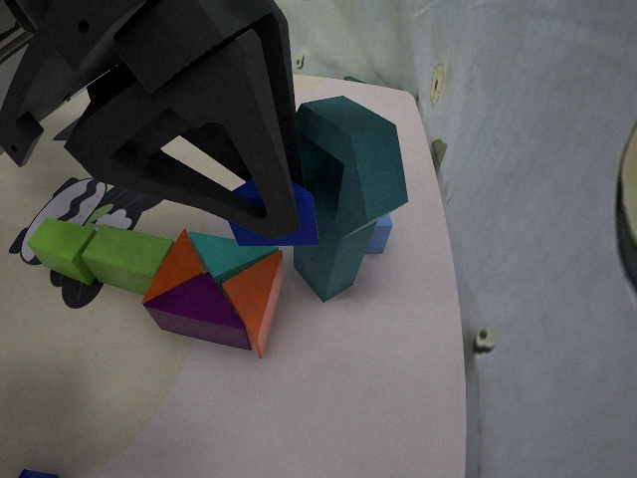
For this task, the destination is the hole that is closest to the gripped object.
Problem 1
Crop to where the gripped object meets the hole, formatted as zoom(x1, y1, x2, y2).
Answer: zoom(160, 100, 400, 340)
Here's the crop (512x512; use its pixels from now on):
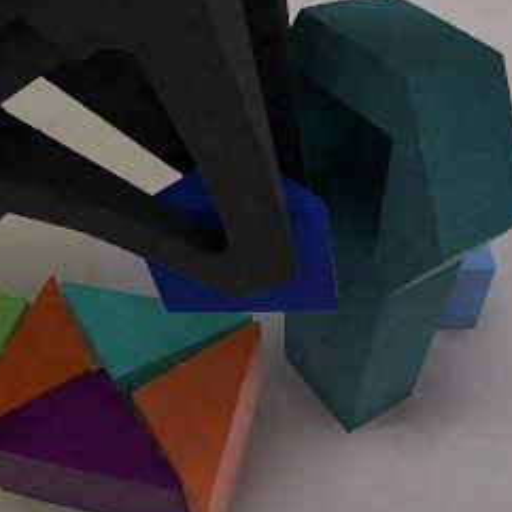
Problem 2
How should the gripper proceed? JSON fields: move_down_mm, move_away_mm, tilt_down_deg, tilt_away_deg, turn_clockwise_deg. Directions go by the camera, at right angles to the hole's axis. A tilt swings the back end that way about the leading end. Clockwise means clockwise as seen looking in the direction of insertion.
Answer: {"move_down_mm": -7.9, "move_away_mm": -8.0, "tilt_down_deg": -9, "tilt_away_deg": -2, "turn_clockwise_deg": 6}
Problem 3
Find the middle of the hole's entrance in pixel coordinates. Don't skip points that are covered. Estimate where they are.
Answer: [336, 165]
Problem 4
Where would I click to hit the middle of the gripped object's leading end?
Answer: [290, 226]
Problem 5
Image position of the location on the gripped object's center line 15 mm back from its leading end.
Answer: [229, 265]
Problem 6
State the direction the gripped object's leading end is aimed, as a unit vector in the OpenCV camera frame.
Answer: [0.75, -0.54, 0.39]
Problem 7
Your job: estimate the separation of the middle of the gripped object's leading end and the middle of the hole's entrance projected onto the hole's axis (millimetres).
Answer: 10
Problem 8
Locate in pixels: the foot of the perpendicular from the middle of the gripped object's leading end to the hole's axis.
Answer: [291, 182]
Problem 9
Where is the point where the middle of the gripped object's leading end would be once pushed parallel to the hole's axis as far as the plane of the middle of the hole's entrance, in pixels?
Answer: [331, 209]
